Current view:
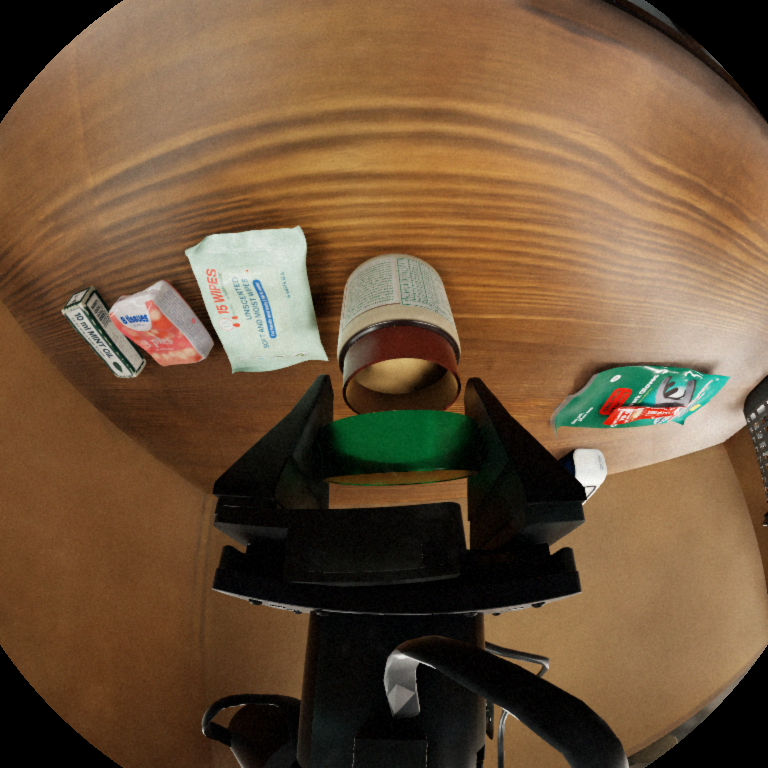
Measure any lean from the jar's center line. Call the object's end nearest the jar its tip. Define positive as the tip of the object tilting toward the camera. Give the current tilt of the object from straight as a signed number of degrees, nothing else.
14
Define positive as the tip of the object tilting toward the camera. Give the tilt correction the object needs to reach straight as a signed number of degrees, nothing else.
-14
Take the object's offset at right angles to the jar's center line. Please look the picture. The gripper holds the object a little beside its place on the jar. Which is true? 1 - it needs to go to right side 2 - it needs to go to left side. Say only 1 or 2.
1
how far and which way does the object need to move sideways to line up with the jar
3 mm right
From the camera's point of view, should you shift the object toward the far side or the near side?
The far side
